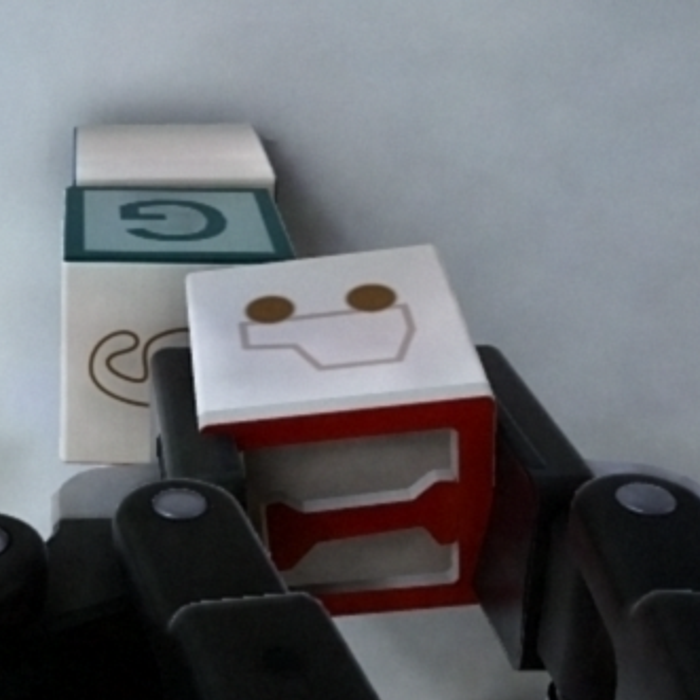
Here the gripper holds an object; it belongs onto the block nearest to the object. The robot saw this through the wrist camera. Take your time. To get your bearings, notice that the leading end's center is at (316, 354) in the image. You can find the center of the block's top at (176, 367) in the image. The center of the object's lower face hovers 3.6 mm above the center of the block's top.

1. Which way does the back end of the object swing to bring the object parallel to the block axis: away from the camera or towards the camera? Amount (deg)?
Towards, 10 deg
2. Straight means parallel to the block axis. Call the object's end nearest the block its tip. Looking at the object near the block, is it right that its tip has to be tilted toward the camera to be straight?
No
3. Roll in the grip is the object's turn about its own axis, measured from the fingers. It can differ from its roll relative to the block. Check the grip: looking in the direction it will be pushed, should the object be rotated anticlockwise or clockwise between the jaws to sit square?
It should be rotated clockwise between the jaws.
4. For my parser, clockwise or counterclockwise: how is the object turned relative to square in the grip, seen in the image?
counterclockwise
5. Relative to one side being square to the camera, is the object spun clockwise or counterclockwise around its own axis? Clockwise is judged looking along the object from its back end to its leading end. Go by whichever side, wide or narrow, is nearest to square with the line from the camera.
Clockwise
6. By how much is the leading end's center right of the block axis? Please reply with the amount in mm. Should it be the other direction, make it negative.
+18
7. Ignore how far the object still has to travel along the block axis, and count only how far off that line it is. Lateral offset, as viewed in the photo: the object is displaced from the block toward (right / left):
Right
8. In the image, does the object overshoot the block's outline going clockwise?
No.
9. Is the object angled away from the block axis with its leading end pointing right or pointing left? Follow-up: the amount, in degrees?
Right, 4 deg
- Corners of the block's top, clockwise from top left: (60, 257), (302, 260), (285, 471), (58, 467)
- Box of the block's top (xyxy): [58, 257, 302, 471]
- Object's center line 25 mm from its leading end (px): (345, 487)
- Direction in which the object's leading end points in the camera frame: [0.05, -0.55, 0.83]
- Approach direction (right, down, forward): [0.03, -0.39, 0.92]
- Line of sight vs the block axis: 26 deg
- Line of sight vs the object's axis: 37 deg
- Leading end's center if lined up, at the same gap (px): (178, 379)
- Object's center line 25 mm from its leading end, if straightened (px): (352, 452)
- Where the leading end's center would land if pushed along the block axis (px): (311, 342)
